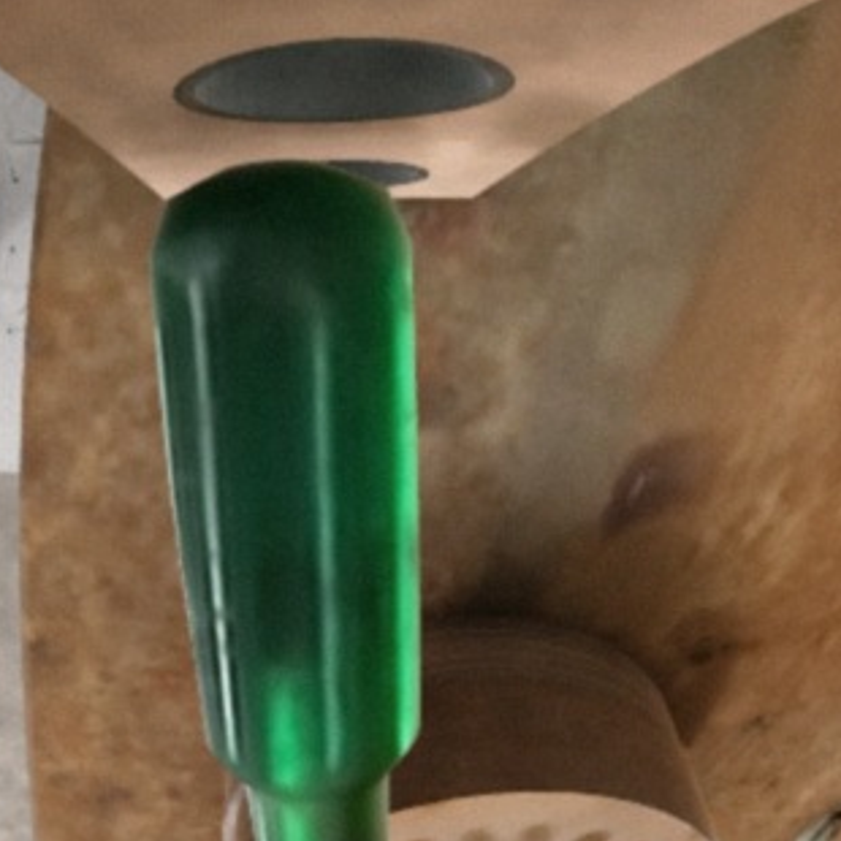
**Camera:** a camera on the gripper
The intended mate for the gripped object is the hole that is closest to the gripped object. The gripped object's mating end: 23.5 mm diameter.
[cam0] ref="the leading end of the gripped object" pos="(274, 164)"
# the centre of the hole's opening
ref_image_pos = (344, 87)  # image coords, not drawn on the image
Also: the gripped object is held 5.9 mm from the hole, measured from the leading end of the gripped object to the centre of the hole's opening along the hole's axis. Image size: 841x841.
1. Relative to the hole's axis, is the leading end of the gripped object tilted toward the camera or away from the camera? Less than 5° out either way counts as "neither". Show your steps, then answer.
If it were straight, the gripped object would be seen about 80° from end-on
It's seen about 81° from end-on
Its rear end leans 81 - 80 = 1° away from the camera, so its leading end points toward the camera
Answer: neither

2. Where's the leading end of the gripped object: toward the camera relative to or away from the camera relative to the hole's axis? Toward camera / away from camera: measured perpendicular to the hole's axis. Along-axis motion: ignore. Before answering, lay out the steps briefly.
Leading end at (274, 164), hole at (344, 87)
Gap along the axis ≈ 5.9 mm
Pushed straight in, it lands at (271, 104)
Its miss has a component of 13.7 px away from the camera
Scale that way ≈ 2.71 px/mm
Offset = 13.7 / 2.71 = 5.1 mm
Answer: away
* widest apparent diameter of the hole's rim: 298 px
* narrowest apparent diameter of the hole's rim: 73 px
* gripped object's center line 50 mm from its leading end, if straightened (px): (305, 670)
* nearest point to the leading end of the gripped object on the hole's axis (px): (347, 150)
